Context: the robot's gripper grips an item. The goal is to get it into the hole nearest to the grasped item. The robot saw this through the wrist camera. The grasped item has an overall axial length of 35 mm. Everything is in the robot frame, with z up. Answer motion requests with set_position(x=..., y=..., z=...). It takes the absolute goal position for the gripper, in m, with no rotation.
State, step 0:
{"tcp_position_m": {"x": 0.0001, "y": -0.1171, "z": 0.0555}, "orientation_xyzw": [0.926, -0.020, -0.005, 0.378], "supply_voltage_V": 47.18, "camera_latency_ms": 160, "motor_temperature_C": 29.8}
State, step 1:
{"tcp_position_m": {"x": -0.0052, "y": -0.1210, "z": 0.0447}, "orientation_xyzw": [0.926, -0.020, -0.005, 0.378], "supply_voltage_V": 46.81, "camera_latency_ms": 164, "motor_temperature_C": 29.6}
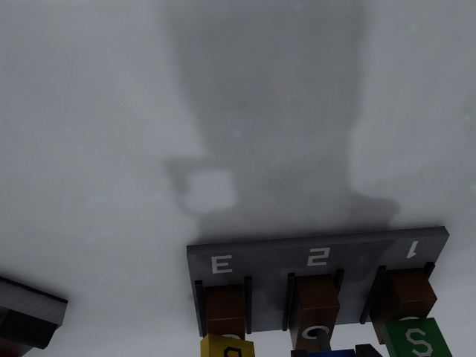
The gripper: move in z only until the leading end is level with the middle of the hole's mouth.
set_position(x=-0.0052, y=-0.1210, z=0.0441)

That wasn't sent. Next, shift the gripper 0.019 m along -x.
set_position(x=-0.0242, y=-0.1210, z=0.0447)
